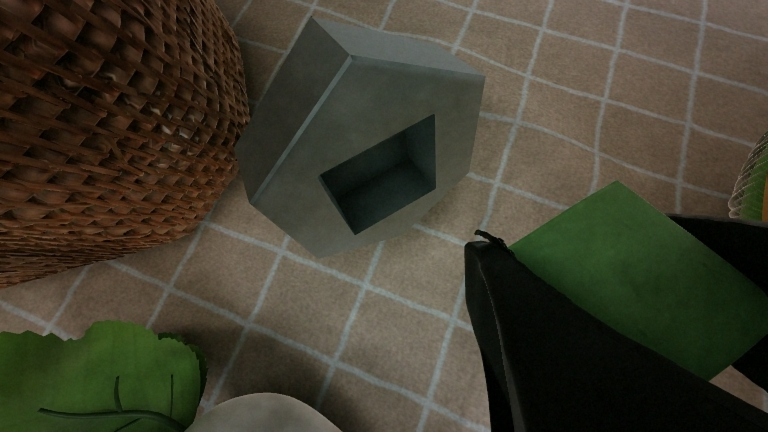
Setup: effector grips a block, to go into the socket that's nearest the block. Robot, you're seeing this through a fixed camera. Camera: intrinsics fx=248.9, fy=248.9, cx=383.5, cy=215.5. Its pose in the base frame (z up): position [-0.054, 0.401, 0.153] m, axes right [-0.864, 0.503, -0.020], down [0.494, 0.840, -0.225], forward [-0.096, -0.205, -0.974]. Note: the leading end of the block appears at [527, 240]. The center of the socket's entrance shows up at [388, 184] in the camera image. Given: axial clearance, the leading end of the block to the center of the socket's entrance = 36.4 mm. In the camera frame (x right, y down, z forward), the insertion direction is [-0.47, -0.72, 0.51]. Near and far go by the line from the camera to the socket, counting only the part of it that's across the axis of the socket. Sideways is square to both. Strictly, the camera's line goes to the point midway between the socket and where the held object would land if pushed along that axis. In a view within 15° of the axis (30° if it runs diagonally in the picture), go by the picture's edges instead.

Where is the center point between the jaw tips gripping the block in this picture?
[557, 255]

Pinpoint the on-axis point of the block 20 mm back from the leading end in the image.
[588, 306]

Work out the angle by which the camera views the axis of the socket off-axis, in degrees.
54 deg

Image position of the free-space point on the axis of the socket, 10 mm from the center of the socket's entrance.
[403, 205]

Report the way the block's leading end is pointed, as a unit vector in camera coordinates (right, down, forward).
[-0.48, -0.74, 0.47]

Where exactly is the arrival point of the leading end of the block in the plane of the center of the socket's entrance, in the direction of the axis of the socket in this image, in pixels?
[448, 161]

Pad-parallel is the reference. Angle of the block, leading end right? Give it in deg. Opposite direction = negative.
-22

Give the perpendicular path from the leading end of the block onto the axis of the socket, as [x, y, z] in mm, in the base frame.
[23.9, -1.9, 5.5]

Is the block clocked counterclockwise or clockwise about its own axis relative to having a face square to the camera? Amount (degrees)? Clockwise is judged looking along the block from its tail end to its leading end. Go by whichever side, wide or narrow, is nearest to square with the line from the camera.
clockwise, 31 deg

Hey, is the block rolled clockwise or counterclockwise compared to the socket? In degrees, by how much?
clockwise, 3 deg

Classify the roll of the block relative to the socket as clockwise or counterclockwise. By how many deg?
clockwise, 3 deg

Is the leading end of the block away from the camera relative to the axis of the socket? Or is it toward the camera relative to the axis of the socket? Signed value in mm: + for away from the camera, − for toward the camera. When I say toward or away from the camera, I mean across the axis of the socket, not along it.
14.0

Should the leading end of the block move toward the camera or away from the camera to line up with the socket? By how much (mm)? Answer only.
toward, 14.0 mm

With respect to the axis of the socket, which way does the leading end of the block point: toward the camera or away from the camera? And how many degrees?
toward, 3 deg

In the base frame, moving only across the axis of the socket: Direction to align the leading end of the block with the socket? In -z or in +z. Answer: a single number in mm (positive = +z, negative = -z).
5.5

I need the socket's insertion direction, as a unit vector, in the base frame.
[0.00, -0.95, -0.32]
